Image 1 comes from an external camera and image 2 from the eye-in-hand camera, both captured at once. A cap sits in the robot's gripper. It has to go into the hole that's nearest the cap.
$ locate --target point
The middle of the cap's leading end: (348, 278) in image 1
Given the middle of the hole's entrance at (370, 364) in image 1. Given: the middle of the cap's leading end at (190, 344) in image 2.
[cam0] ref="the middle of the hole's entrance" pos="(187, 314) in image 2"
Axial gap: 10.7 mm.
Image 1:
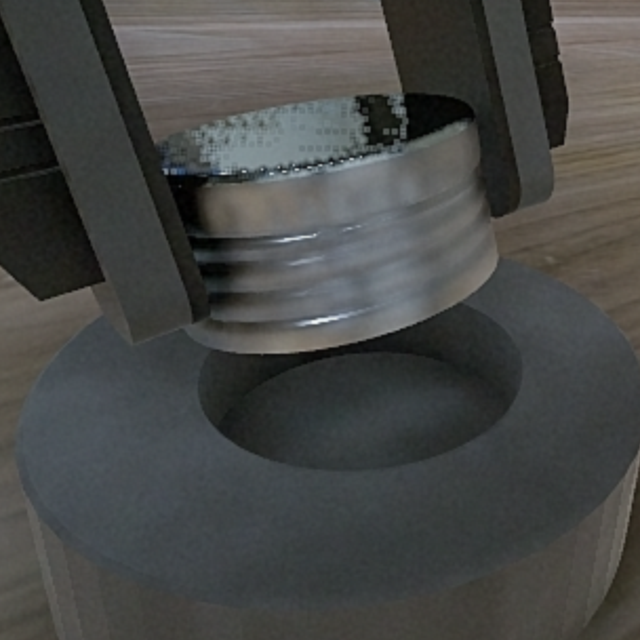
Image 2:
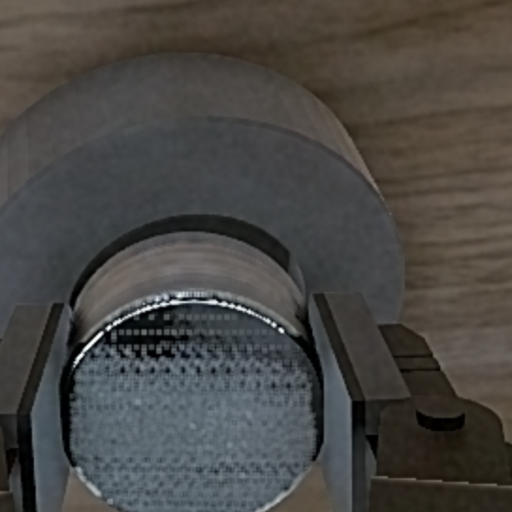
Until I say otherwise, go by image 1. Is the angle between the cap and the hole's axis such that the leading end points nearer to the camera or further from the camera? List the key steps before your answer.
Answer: If it were straight, the cap would be seen about 60° from end-on
It's seen about 69° from end-on
Its tail end leans 69 - 60 = 9° further from the camera, so its leading end points nearer to the camera
Final answer: Nearer
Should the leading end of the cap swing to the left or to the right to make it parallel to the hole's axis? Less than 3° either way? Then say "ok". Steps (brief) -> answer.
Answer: Leading end at (348, 278)
10 mm back along its center line: (329, 198)
If it were straight, that would be at (348, 201)
The difference has a component of 19.1 px to the left
At about 9.44 px/mm, that's 19.1 / 9.44 = 2.0 mm
Its tail end leans asin(2.0 / 10) = 12° that way, so its leading end points to the right
Final answer: Left
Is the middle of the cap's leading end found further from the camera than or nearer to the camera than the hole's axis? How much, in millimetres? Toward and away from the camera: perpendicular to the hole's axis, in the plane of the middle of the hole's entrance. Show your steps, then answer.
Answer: Image 1: leading end at (348, 278), hole at (370, 364)
Image 2: leading end at (190, 344), hole at (187, 314)
Let g be the gap along the axis, d the offset away from image 1's camera, and s the offset to the right in image 1
s ≈ -2.5 mm
In image 1 it looks 10.2 mm out along the axis: 0.81 g + 0.58 d + 0.01 s = 10.2
In image 2 it looks 4.2 mm out along the axis: 0.65 g - 0.63 d + 0.43 s = 4.2
Solving: g = 10.7 mm, d = 2.7 mm
Final answer: Further, 2.7 mm
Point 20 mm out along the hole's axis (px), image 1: (371, 216)
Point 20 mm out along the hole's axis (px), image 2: (208, 407)
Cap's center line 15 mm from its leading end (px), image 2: (192, 401)
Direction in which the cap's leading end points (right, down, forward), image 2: [-0.01, -0.29, 0.96]
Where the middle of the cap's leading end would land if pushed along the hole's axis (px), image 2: (179, 297)
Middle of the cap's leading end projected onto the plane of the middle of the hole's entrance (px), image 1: (349, 353)
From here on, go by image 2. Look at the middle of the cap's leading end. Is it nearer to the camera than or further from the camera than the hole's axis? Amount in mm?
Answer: Nearer, 3.5 mm
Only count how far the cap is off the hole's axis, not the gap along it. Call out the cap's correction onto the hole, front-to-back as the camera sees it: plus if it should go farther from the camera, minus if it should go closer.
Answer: +3.5 mm
